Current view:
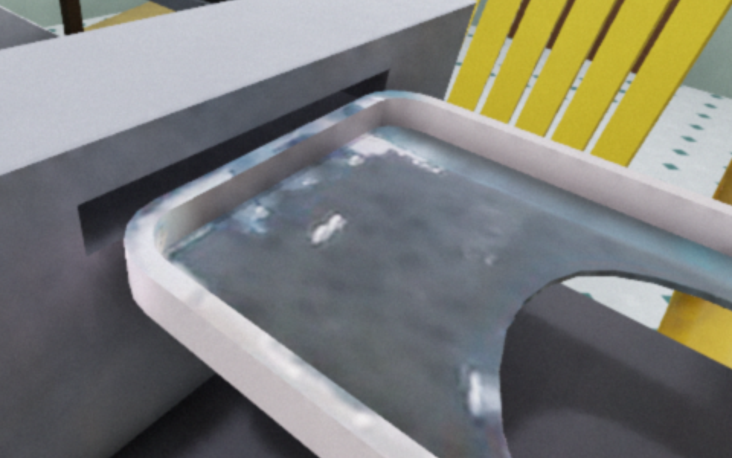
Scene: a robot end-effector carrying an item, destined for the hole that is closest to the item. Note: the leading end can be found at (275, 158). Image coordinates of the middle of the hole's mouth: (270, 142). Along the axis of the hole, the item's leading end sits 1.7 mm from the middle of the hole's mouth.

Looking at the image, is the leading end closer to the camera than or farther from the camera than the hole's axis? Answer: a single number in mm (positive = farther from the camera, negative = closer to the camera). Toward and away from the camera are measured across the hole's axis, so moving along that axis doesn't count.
+1
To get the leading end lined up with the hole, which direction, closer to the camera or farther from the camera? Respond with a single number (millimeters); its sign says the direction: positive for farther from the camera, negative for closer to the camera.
-1
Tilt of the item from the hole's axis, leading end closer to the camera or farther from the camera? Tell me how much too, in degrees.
closer, 0.2°
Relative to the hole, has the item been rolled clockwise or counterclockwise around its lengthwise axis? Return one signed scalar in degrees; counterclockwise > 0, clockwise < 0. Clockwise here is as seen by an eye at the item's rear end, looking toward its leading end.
+0.7
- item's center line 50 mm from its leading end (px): (548, 296)
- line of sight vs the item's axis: 58.4°
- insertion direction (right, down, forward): [-0.73, -0.49, 0.48]
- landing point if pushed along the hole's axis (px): (269, 154)
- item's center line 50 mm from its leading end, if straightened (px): (548, 297)
